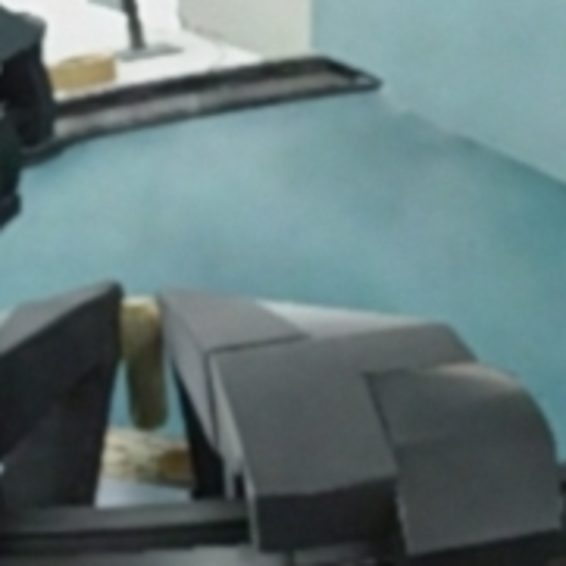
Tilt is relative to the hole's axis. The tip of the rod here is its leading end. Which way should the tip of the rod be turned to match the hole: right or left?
Right

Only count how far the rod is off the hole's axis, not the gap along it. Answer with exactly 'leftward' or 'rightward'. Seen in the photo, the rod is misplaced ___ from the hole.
leftward

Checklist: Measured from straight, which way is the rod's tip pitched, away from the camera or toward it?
The tip is pitched 17° toward the camera.

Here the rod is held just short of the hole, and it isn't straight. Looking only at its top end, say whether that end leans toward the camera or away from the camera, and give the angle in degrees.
Away from the camera, 17°

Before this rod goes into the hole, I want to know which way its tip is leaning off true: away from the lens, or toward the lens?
Toward the lens

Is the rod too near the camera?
No
